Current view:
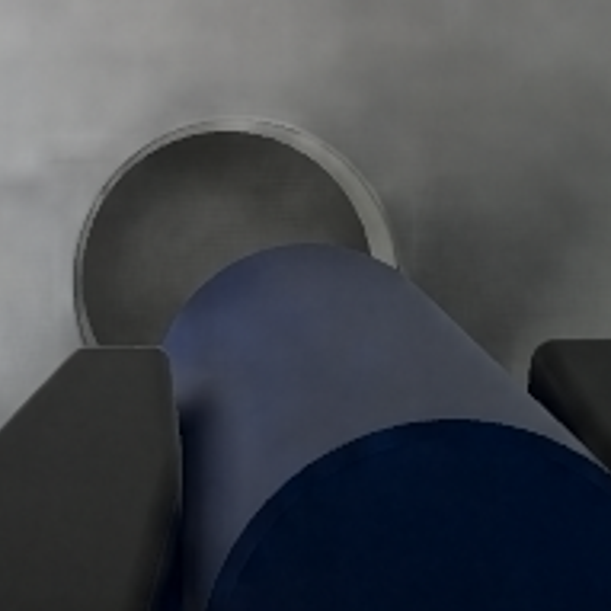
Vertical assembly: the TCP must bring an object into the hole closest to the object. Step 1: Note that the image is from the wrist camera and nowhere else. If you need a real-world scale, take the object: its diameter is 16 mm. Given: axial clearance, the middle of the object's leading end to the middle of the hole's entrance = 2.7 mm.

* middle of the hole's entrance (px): (236, 282)
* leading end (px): (308, 401)
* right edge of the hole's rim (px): (398, 282)
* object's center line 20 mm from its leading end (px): (352, 484)
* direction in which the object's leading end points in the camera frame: [-0.01, 0.05, 1.00]
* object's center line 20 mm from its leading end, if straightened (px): (339, 433)
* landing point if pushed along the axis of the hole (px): (305, 397)

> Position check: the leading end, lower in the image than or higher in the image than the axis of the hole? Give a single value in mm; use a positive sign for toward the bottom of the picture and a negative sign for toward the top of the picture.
5.9

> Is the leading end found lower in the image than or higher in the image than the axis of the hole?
lower

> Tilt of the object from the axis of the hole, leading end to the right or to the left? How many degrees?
1° left

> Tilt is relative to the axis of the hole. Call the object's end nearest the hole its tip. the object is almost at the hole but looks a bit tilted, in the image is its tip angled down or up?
its tip is angled up.

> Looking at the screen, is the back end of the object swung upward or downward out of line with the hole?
downward
